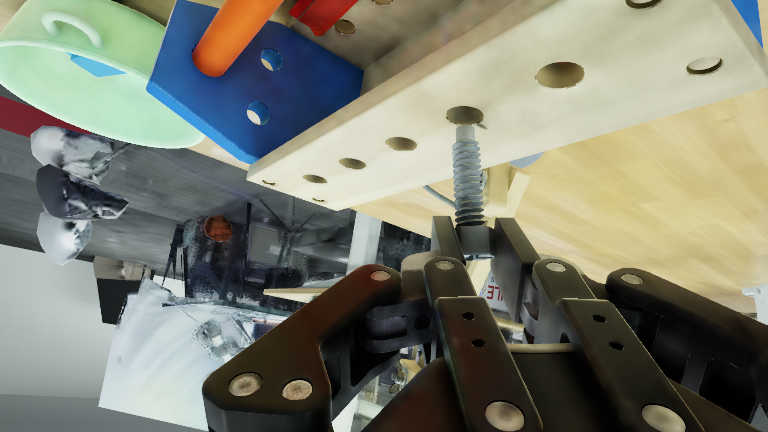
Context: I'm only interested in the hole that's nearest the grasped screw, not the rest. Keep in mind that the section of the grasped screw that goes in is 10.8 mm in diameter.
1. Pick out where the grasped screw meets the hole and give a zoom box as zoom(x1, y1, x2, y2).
zoom(400, 80, 540, 220)
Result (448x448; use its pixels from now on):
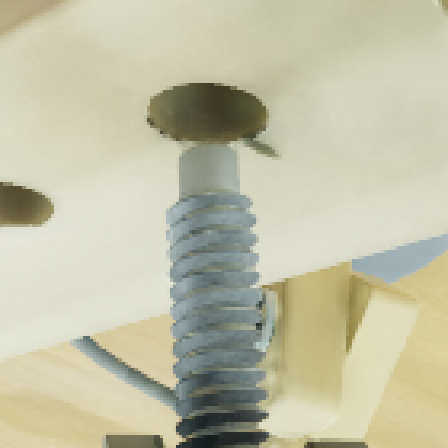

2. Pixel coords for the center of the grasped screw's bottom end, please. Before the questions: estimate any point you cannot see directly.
(207, 154)

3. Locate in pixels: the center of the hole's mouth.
(206, 115)

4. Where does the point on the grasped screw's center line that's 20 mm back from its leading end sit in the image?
(216, 310)

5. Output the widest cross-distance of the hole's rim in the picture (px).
120

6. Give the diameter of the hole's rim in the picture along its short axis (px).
60

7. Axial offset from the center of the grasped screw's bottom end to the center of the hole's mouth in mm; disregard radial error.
3 mm

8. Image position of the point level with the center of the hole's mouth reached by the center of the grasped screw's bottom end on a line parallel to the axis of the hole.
(210, 129)

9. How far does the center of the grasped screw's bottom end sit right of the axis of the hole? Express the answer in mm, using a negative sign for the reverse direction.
+1

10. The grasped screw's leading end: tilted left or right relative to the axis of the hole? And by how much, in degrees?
8° left

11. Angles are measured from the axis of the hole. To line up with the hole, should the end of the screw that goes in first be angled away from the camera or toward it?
away

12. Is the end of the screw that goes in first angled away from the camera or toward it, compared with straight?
toward

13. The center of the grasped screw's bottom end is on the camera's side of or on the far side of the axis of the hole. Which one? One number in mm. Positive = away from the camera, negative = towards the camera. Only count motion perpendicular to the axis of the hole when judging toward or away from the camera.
+3

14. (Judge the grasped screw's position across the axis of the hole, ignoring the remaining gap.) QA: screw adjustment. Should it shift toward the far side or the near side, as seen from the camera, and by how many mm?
Near side, 3 mm

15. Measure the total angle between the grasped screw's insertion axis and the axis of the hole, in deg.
9
